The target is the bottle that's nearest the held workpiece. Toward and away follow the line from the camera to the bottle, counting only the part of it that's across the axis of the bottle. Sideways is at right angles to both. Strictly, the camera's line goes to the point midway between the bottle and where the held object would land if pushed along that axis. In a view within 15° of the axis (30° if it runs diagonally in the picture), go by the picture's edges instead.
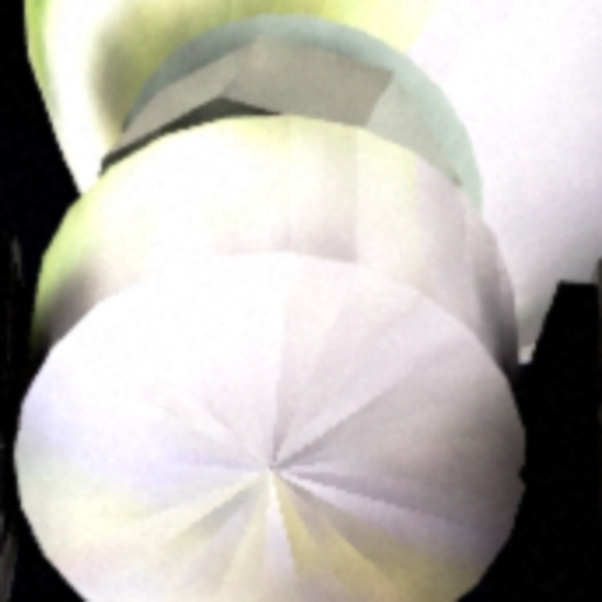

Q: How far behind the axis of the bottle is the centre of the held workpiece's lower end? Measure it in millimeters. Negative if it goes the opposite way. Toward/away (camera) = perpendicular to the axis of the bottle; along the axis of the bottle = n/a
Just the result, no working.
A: -2
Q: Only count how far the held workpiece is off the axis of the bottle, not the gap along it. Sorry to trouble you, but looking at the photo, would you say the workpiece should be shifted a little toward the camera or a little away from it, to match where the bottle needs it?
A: away
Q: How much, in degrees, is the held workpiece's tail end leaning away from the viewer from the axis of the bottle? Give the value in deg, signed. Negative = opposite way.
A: 2
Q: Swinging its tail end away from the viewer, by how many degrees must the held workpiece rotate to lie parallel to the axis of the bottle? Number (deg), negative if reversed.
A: -2
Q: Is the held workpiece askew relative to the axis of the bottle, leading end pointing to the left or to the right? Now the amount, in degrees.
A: left, 14°
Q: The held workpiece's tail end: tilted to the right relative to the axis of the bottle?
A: yes
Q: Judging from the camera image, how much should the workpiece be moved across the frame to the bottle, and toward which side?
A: 2 mm toward the left
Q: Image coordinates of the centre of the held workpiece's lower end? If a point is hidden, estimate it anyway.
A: [275, 304]
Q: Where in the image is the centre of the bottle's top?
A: [249, 272]
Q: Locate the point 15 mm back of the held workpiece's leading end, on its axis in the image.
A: [271, 454]
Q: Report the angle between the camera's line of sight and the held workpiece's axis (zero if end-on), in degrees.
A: 33°
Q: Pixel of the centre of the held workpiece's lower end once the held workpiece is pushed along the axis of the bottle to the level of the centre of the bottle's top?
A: [293, 270]
